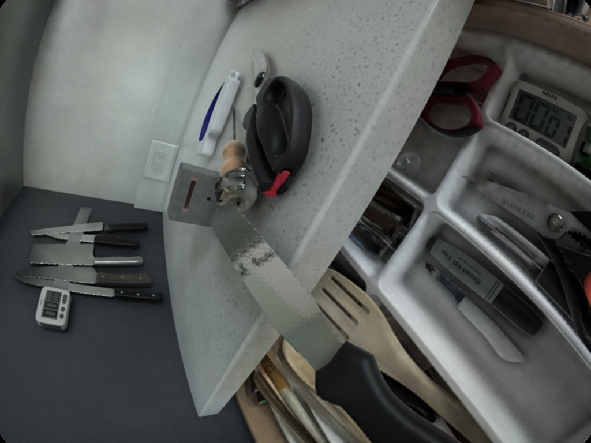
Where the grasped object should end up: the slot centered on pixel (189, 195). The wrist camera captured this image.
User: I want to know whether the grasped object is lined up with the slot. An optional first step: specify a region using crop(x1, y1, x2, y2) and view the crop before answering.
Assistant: crop(170, 140, 370, 340)
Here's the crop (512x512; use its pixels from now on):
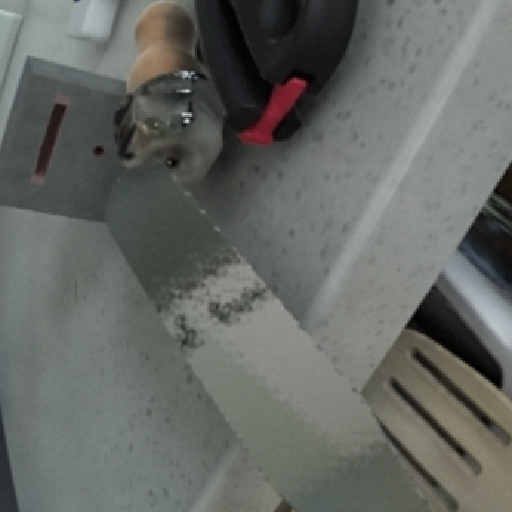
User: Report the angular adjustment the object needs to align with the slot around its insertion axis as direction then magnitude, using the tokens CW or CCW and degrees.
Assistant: CCW 18
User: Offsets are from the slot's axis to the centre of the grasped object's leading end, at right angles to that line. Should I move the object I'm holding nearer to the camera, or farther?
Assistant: I should move it farther.
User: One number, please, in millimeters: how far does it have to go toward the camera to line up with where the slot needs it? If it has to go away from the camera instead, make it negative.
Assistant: -4 mm
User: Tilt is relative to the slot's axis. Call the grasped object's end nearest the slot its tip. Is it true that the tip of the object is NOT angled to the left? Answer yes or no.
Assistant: no
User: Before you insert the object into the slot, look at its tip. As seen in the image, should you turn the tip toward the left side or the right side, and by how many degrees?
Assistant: The right side, 4 degrees
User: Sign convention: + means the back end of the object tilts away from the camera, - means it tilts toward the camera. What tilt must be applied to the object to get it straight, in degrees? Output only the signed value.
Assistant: -7
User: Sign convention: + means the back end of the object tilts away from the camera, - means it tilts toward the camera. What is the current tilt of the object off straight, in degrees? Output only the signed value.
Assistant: +7
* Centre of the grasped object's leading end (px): (121, 176)
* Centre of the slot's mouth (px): (49, 140)
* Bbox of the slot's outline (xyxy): [33, 102, 67, 177]
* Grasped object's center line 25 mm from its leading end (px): (149, 217)
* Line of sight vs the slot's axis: 24°
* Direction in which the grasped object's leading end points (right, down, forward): [-0.56, -0.53, 0.63]
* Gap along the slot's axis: 60 mm
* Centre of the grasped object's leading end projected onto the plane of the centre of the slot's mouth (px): (88, 114)
